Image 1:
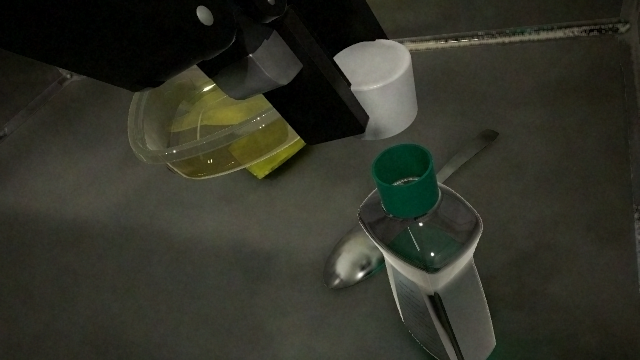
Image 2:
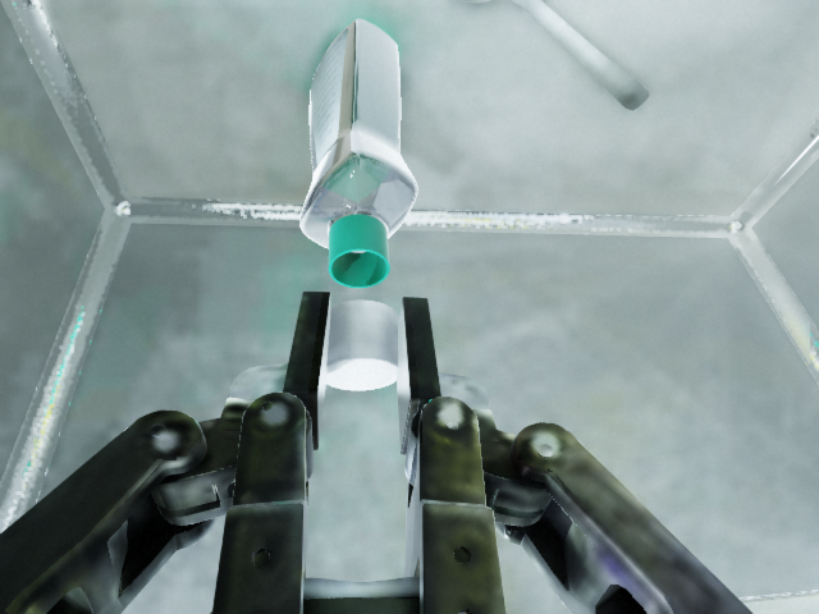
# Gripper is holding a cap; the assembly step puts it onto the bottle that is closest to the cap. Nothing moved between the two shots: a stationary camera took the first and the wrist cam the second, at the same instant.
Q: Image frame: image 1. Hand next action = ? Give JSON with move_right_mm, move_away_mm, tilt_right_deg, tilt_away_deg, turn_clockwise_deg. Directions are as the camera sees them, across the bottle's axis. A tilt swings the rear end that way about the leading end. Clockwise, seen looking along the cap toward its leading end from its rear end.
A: {"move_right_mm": 2.8, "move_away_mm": -0.8, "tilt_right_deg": -4, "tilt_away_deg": 2, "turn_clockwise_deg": 0}
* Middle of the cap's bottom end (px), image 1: (377, 113)
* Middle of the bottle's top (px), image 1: (401, 164)
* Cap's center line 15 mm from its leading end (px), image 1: (369, 71)
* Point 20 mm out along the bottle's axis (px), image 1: (388, 117)
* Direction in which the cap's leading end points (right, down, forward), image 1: [0.25, 0.66, 0.71]
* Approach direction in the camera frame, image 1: [0.31, 0.68, 0.67]
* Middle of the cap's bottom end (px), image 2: (360, 320)
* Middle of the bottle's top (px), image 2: (359, 269)
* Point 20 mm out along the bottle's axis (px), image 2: (361, 319)
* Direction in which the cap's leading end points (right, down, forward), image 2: [-0.06, -0.86, 0.51]
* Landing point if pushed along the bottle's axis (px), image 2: (358, 264)
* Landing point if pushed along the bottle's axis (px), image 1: (392, 165)
